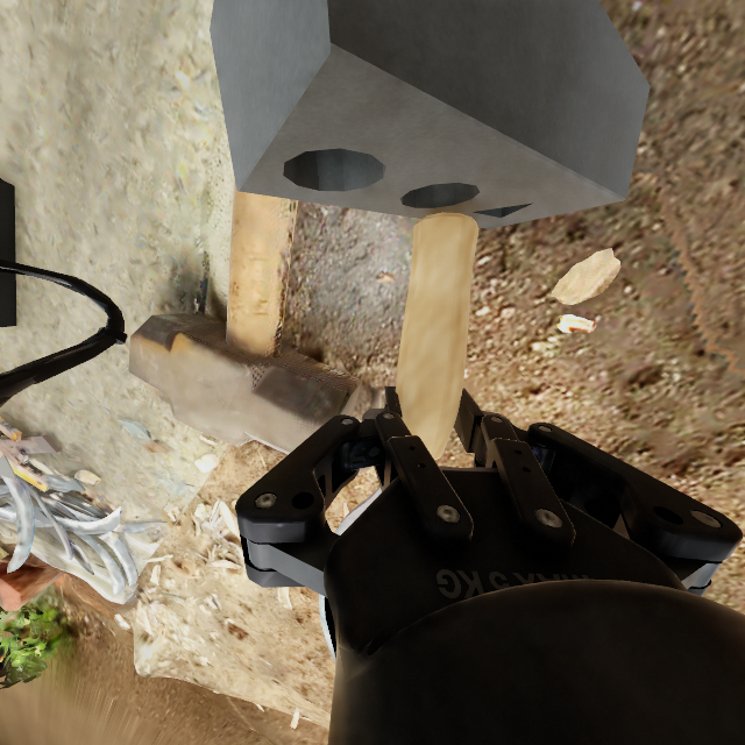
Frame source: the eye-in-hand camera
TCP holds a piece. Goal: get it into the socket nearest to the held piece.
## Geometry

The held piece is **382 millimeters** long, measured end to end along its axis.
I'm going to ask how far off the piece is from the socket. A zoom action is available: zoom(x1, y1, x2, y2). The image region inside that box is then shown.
zoom(290, 110, 590, 410)
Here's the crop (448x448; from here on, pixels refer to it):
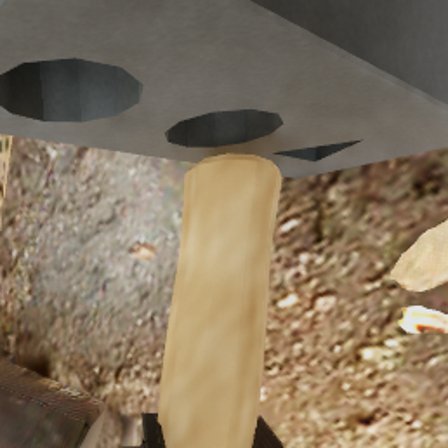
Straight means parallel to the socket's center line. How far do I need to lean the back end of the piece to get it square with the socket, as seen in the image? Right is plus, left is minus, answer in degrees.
5°
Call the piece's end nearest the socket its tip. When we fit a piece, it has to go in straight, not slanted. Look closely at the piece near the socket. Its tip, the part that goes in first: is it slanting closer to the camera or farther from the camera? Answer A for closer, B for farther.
B
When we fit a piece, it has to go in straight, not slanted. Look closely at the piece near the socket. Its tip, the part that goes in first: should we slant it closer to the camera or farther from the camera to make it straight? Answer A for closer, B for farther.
A
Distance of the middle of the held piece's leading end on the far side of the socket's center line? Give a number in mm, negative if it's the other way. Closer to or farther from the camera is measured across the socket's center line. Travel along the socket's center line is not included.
16.9
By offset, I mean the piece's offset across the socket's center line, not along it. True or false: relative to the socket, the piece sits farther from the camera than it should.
True
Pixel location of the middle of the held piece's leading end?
[232, 169]
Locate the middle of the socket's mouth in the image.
[221, 131]
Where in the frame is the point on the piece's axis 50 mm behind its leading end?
[216, 317]
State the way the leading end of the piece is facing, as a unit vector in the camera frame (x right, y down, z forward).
[0.07, -0.98, -0.18]
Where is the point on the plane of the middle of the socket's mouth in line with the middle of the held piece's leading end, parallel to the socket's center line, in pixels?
[233, 144]
